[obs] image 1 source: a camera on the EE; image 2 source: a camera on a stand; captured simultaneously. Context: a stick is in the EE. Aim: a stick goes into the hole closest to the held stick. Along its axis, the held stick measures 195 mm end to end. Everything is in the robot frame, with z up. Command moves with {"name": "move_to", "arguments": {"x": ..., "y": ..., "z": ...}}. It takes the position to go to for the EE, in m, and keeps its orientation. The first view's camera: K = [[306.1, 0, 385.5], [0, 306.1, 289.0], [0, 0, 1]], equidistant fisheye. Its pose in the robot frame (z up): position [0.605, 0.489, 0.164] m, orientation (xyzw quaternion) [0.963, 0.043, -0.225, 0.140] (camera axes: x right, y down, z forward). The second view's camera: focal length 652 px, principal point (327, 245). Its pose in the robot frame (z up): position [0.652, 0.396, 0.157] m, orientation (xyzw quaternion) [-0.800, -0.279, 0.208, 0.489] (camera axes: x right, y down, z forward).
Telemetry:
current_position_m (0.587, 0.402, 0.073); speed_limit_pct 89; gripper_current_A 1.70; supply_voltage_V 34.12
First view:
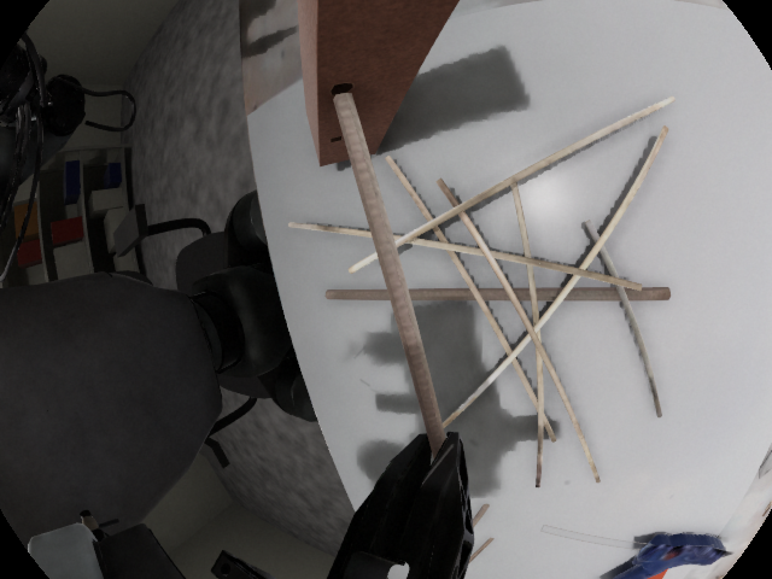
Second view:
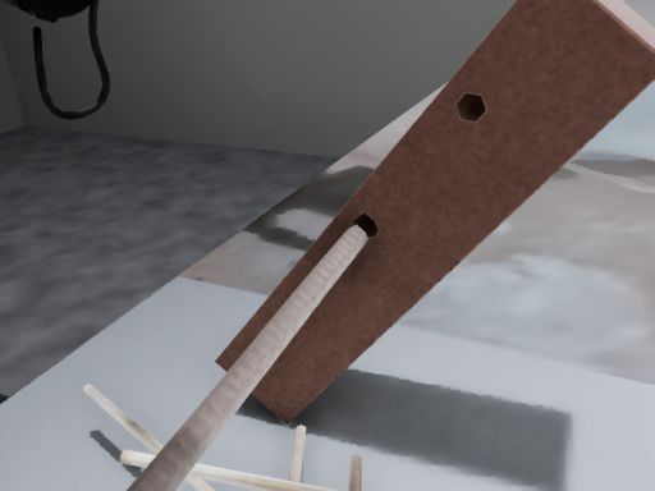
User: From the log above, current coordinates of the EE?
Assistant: (0.587, 0.402, 0.073)
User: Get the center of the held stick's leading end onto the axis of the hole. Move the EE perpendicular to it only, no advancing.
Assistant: {"name": "move_to", "arguments": {"x": 0.589, "y": 0.403, "z": 0.075}}
